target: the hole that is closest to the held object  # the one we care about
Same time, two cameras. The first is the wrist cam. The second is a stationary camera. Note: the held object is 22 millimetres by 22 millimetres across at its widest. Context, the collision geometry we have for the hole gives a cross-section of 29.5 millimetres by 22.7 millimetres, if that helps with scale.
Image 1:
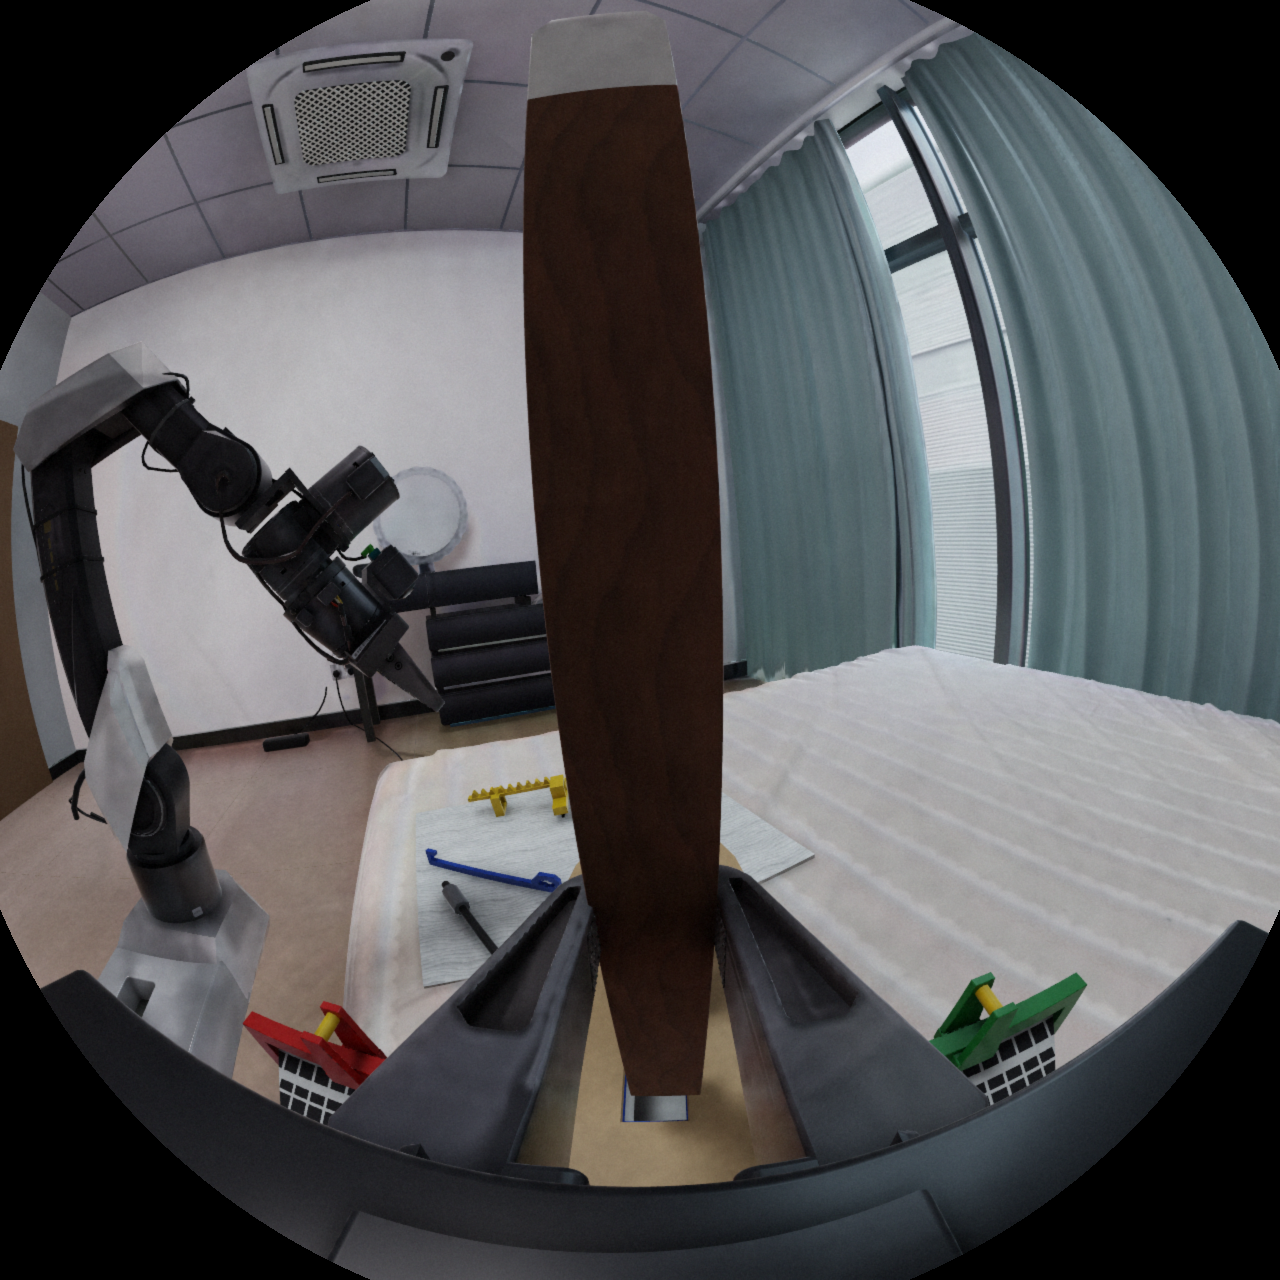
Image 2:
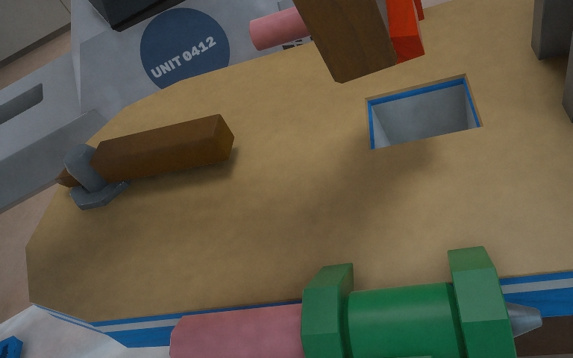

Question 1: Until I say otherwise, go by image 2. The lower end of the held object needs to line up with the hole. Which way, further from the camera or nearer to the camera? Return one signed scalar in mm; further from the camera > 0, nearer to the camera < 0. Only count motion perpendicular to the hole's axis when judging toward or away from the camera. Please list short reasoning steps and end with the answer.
Image 2: leading end at (378, 47), hole at (418, 110)
Image 1: leading end at (666, 1069), hole at (655, 1088)
Let g be the gap along the axis, d the offset away from image 2's camera, and s the offset to the right in image 2
s ≈ -6.6 mm
In image 2 it looks 18.2 mm out along the axis: 0.76 g + 0.65 d + 0.02 s = 18.2
In image 1 it looks 4.4 mm across the axis (right is positive): -1.0 d + 0.08 s = 4.4
Solving: g = 28.3 mm, d = -4.9 mm
Answer: +4.9
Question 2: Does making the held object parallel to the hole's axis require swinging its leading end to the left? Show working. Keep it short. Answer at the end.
Leading end at (378, 47)
10 mm back along its center line: (365, 14)
If it were straight, that would be at (369, 12)
The difference has a component of 4.9 px to the left
At about 4.27 px/mm, that's 4.9 / 4.27 = 1.1 mm
Its back end leans asin(1.1 / 10) = 6° that way, so its leading end points to the right
Answer: Yes
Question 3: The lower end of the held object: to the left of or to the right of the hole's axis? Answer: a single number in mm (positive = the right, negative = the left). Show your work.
Leading end at (378, 47), hole at (418, 110)
Gap along the axis ≈ 28.5 mm
Pushed straight in, it lands at (398, 126)
Its miss has a component of 22.7 px to the left
Scale that way ≈ 3.44 px/mm
Offset = 22.7 / 3.44 = 6.6 mm
Answer: -6.6
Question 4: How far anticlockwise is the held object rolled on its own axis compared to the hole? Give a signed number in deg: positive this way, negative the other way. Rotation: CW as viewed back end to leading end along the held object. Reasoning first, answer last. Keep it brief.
Across its leading end, its midline runs from (339, 61) to (420, 31)
Matched to the hole, that would run from (339, 62) to (420, 31)
So it's rolled about 1° clockwise
Answer: -1
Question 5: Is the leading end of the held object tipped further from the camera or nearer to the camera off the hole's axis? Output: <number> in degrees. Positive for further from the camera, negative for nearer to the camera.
+1
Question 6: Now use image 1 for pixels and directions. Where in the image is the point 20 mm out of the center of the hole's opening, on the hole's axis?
(651, 1066)
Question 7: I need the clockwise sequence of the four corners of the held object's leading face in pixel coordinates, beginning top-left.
(634, 1043), (697, 1042), (699, 1095), (631, 1096)
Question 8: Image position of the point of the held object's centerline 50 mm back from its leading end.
(661, 1003)
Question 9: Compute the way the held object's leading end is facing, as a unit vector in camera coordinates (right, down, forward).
[0.06, 0.96, 0.29]
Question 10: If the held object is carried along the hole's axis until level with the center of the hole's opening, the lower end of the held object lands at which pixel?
(669, 1101)
